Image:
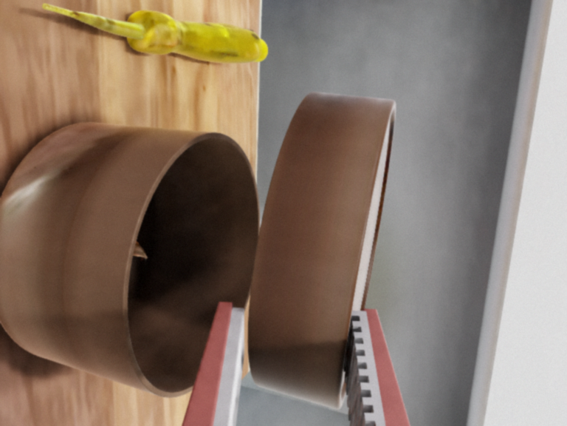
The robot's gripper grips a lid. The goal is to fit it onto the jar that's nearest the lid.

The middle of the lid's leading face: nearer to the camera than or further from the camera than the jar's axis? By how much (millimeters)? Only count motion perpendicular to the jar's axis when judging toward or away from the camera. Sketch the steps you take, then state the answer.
Leading end at (294,238), jar at (207,264)
Gap along the axis ≈ 34.5 mm
Pushed straight on, it lands at (204,224)
Its miss has a component of 10.0 px nearer to the camera
Scale that way ≈ 1.29 px/mm
Offset = 10.0 / 1.29 = 7.8 mm
So: 7.8 mm nearer

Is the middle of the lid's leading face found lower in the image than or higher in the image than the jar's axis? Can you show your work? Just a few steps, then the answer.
Leading end at (294,238), jar at (207,264)
Gap along the axis ≈ 34.5 mm
Pushed straight on, it lands at (204,224)
Its miss has a component of 38.7 px toward the top of the picture
Scale that way ≈ 2.75 px/mm
Offset = 38.7 / 2.75 = 14.1 mm
So: higher

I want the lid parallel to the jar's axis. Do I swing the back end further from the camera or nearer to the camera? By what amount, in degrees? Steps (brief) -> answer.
Leading end at (294,238)
20 mm back along its center line: (352,249)
If it were straight, that would be at (352,248)
The difference has a component of 1.9 px further from the camera
At about 0.67 px/mm, that's 1.9 / 0.67 = 2.8 mm
Its back end leans asin(2.8 / 20) = 8° that way, so its leading end points nearer to the camera
So: 8 deg nearer

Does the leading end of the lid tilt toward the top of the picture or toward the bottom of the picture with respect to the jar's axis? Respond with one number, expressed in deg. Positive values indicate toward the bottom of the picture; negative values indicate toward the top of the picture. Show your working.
Leading end at (294,238)
20 mm back along its center line: (352,249)
If it were straight, that would be at (352,248)
The difference has a component of 1.1 px toward the bottom of the picture
At about 3.06 px/mm, that's 1.1 / 3.06 = 0.4 mm
Its back end leans asin(0.4 / 20) = 1° that way, so its leading end points toward the top of the picture
So: -1
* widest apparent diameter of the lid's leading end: 300 px
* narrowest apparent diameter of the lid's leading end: 57 px
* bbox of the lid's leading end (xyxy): [247, 91, 325, 386]
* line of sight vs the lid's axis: 79 deg
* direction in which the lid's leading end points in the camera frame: [-0.96, -0.17, 0.21]
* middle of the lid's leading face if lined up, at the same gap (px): (294,280)
